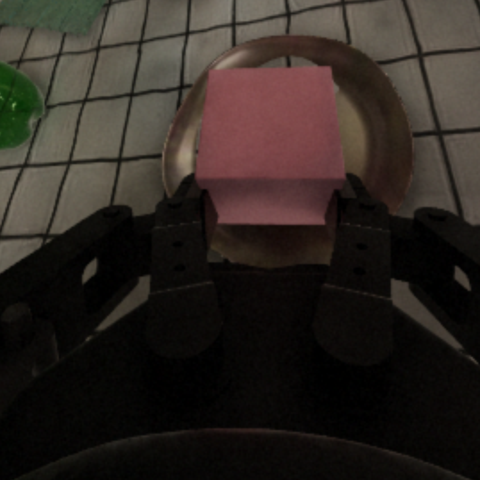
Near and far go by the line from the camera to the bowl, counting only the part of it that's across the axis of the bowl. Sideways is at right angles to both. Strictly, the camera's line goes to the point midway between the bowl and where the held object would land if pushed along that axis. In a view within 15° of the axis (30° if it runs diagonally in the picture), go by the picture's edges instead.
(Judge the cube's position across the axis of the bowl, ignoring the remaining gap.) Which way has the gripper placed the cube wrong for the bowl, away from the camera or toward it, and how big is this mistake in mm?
Toward the camera, 22.5 mm.
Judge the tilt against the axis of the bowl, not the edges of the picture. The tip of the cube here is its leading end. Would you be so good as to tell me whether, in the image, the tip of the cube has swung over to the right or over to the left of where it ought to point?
It has swung 14° over to the left.
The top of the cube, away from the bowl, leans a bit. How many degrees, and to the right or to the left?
14° to the right
